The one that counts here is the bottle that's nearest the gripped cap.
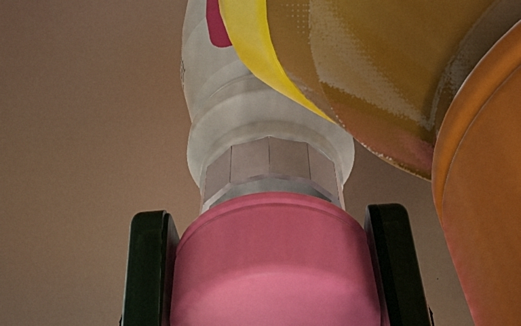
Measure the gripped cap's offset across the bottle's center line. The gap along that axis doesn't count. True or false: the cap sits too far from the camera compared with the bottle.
False
